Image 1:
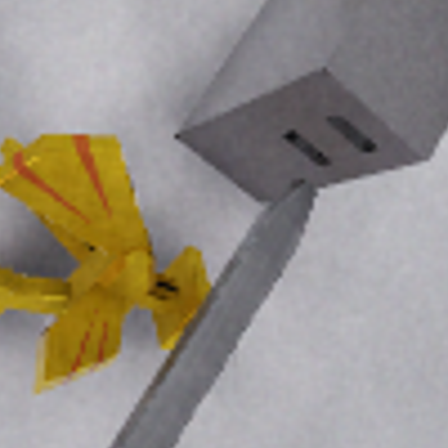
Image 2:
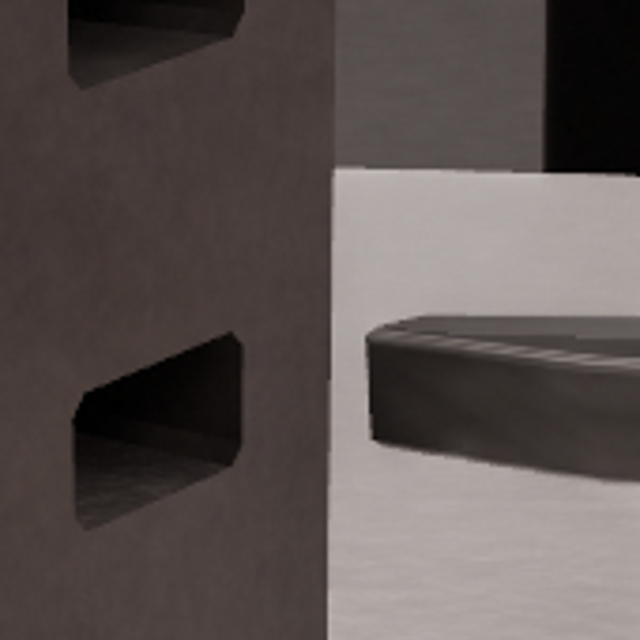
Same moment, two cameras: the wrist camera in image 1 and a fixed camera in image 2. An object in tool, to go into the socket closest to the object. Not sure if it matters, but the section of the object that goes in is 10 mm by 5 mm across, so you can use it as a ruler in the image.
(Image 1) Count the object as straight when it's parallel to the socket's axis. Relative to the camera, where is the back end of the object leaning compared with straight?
Toward the camera
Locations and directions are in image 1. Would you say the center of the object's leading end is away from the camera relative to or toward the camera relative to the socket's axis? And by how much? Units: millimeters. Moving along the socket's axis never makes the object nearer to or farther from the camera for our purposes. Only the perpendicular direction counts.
Toward, 2 mm
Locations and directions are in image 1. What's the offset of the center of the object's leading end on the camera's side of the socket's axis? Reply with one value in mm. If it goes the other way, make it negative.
2
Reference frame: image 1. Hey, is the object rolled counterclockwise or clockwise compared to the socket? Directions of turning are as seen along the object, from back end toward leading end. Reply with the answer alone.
Clockwise
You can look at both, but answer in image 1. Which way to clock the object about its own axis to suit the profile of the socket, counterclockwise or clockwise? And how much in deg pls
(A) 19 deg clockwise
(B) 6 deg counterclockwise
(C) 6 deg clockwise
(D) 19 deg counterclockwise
B
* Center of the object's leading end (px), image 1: (306, 185)
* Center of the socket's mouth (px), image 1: (306, 148)
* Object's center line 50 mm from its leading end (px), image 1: (191, 368)
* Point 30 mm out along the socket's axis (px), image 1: (238, 258)
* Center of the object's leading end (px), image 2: (389, 379)
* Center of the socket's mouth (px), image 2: (159, 430)
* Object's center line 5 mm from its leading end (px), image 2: (502, 387)
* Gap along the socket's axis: 8 mm
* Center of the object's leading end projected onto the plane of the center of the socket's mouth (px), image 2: (209, 344)
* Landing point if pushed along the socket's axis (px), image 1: (324, 156)
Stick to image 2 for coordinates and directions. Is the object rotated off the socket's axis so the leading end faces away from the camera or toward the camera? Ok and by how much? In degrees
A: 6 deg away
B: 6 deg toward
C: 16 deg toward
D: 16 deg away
A
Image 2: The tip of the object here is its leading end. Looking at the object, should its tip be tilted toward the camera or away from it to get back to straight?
toward
